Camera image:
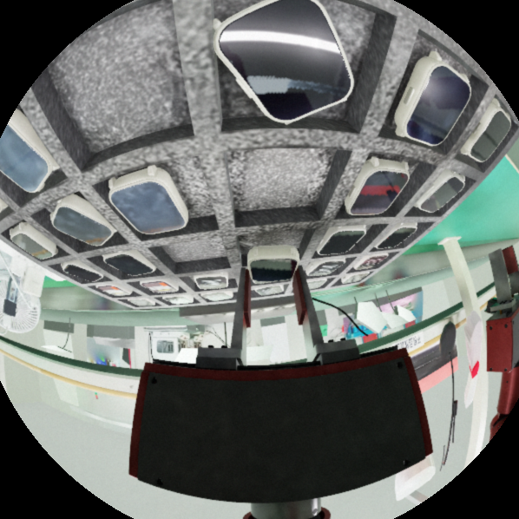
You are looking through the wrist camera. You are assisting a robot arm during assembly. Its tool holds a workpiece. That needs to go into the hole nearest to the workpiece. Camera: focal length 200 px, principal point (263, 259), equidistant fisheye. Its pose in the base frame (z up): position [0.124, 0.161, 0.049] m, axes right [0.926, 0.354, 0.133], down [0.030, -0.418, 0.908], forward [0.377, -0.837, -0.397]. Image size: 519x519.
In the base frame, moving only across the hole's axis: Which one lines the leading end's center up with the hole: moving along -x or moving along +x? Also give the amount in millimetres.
2.7 mm +x
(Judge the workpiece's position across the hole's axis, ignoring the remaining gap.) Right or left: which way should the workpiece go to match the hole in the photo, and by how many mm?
Right, 2.6 mm
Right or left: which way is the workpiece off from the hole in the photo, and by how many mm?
Left, 2.6 mm
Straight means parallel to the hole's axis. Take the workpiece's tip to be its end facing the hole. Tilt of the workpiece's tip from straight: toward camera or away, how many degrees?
Away, 3°
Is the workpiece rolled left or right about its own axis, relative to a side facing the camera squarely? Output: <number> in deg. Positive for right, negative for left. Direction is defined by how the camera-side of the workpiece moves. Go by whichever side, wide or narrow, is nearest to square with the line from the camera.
3
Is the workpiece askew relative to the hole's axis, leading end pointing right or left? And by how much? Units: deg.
5° right
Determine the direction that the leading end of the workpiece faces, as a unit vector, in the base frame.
[0.11, 0.00, -0.99]
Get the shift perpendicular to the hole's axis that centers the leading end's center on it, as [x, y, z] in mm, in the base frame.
[2.7, 0.4, 0.0]
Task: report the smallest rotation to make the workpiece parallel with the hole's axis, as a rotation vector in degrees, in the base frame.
[0, 6, 0]
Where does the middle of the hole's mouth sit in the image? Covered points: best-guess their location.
(274, 249)
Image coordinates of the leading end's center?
(272, 257)
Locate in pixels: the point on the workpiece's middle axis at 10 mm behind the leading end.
(272, 268)
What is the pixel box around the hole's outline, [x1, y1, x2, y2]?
[235, 227, 316, 266]
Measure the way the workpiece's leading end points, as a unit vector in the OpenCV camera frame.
[-0.03, -0.90, 0.44]
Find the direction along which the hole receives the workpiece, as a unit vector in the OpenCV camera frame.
[-0.13, -0.91, 0.40]
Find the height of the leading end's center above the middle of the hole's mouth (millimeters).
7.0
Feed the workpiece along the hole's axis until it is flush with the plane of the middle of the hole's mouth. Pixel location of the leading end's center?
(271, 249)
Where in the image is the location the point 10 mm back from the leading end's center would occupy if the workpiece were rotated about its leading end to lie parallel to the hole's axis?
(274, 269)
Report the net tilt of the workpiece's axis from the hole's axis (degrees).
6
